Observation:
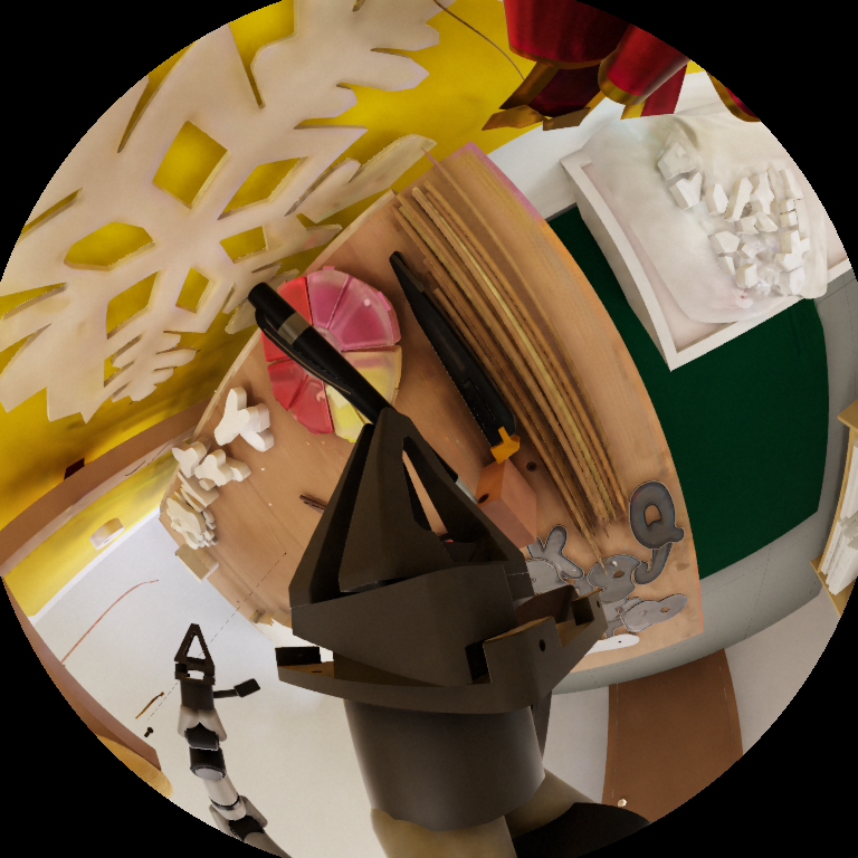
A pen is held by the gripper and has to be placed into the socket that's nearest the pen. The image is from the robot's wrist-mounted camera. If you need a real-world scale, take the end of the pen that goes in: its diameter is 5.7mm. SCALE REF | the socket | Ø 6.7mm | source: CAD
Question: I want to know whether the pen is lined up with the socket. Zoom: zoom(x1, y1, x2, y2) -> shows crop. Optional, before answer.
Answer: zoom(420, 410, 540, 530)
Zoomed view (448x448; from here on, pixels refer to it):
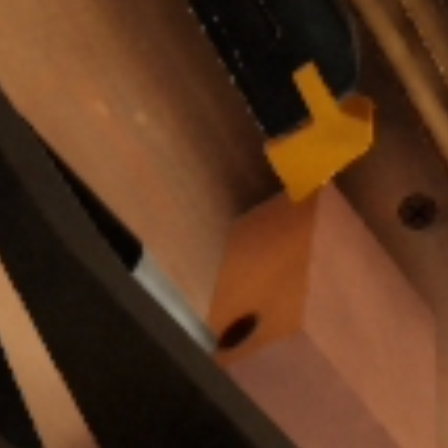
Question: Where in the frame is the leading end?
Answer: (212, 349)
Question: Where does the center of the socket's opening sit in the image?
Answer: (237, 331)
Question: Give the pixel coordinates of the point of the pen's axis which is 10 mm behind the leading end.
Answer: (168, 308)
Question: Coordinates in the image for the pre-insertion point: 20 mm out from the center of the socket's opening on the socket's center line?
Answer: (150, 230)
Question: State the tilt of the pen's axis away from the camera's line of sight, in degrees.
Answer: 54.9 degrees
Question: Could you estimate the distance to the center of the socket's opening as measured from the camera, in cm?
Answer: 16.7 cm
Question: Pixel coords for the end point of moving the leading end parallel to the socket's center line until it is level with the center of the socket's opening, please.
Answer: (219, 357)
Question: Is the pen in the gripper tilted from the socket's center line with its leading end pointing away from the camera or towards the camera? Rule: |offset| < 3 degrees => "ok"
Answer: away
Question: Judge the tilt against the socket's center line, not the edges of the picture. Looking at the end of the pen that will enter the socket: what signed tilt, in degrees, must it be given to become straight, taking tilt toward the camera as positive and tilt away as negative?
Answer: 10.8°
